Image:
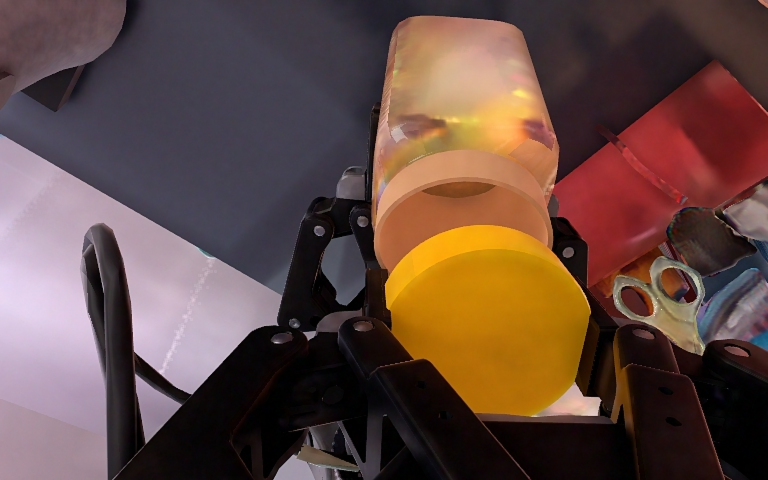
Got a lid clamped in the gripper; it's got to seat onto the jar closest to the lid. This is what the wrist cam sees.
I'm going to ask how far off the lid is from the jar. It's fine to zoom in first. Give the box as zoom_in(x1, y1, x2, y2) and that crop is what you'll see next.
zoom_in(280, 50, 650, 420)
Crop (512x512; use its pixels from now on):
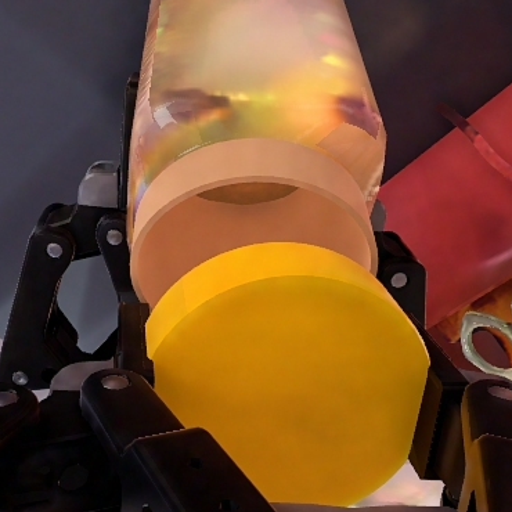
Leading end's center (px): [270, 368]
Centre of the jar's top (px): [251, 274]
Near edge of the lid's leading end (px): [256, 244]
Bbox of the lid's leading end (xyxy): [135, 242, 406, 477]
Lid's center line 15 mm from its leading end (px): [284, 408]
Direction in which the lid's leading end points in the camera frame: [-0.01, -0.39, 0.92]
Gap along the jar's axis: 1.54 cm
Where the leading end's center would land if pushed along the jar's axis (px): [266, 315]
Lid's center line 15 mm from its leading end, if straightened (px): [275, 427]
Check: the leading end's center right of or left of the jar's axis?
Right
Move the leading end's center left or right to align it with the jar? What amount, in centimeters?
Left, 0.28 cm
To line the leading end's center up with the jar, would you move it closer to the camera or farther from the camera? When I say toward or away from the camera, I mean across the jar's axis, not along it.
Closer
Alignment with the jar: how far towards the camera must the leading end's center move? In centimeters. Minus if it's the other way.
1.38
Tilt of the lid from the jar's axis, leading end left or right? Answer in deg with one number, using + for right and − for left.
-8
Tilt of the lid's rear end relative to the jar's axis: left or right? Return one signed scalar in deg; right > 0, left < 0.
8
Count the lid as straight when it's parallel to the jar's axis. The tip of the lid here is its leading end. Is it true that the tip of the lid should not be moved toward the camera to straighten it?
No
